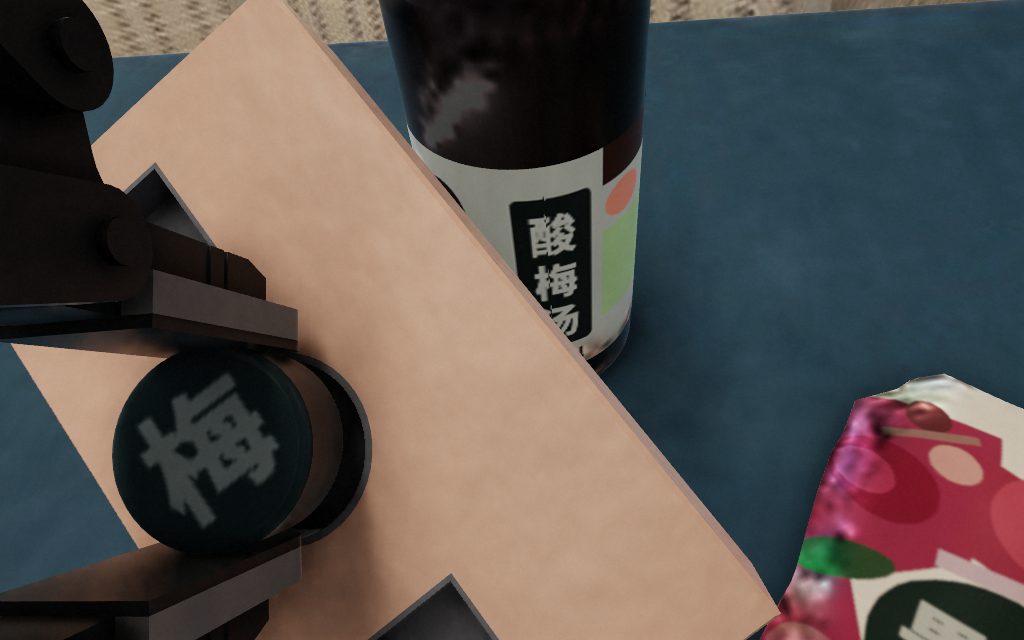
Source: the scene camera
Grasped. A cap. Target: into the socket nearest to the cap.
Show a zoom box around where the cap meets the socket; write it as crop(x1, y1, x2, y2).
crop(50, 240, 450, 640)
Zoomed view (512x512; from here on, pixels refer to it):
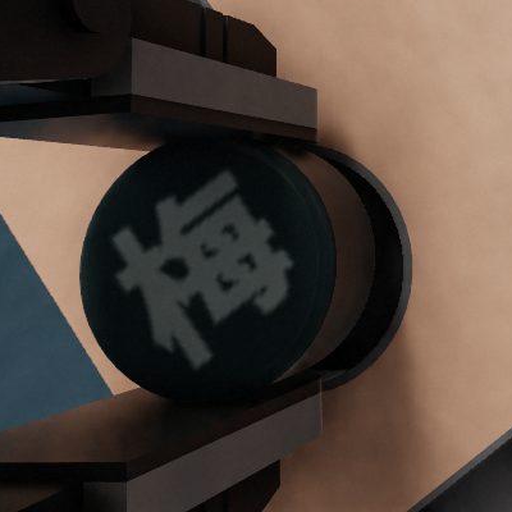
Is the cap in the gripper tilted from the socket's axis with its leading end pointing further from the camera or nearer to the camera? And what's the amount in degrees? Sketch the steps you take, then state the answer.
If it were straight, the cap would be seen about 31° from end-on
It's seen about 25° from end-on
Its back end leans 31 - 25 = 6° nearer to the camera, so its leading end points further from the camera
Answer: further, 6°
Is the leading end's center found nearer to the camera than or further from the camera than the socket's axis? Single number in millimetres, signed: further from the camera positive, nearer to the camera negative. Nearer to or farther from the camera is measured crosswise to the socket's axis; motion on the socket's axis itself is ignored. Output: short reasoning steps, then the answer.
Leading end at [261, 259], socket at [295, 268]
Gap along the axis ≈ 5.4 mm
Pushed straight in, it lands at [284, 255]
Its miss has a component of 9.3 px further from the camera
Scale that way ≈ 6.94 px/mm
Offset = 9.3 / 6.94 = 1.3 mm
Answer: 1.3
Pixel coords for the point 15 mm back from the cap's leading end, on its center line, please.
[200, 267]
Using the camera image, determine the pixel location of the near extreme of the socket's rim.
[402, 249]
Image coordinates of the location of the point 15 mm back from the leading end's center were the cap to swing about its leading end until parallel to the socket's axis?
[186, 272]
